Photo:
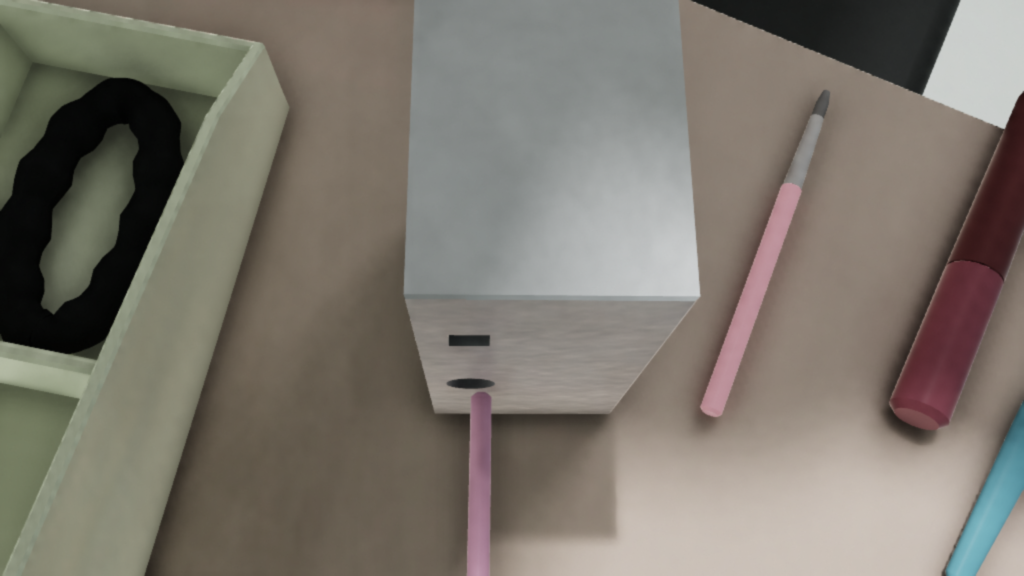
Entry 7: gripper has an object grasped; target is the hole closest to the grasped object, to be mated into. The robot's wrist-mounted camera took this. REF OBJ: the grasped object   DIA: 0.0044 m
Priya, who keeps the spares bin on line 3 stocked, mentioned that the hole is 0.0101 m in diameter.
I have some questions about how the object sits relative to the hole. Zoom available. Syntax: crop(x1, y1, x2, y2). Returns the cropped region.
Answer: crop(370, 340, 580, 550)
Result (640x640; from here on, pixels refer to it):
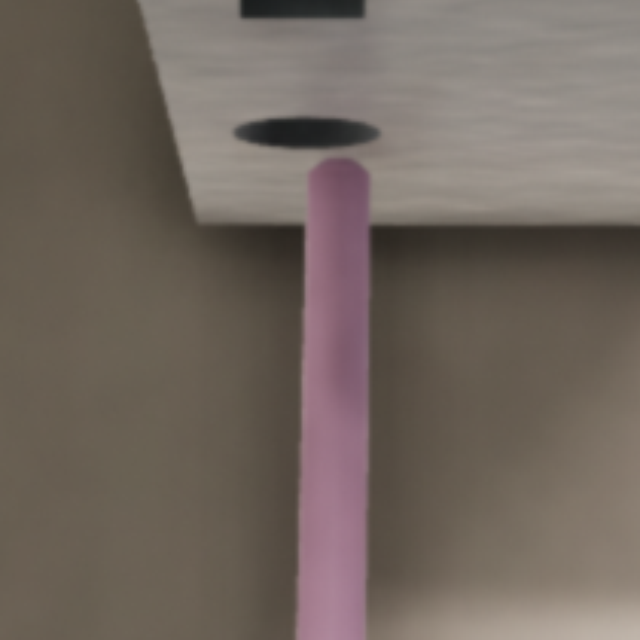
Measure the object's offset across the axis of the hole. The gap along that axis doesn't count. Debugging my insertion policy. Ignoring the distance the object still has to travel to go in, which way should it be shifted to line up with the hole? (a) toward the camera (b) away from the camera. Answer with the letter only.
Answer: a
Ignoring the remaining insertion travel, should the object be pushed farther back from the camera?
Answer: No.
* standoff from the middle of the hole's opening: 1 mm
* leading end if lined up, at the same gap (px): (306, 152)
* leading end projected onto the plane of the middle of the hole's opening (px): (339, 146)
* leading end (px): (339, 164)
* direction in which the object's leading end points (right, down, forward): [0.00, -0.88, 0.48]
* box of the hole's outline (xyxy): [233, 117, 381, 148]
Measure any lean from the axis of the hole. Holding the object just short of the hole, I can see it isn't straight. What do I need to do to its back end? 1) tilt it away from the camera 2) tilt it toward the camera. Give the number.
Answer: 1
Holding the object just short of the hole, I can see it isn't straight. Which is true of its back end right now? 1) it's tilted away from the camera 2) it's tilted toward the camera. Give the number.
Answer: 2
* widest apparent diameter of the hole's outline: 148 px
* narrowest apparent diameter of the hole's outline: 31 px
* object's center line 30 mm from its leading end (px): (332, 600)
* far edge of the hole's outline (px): (307, 148)
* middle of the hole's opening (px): (307, 133)
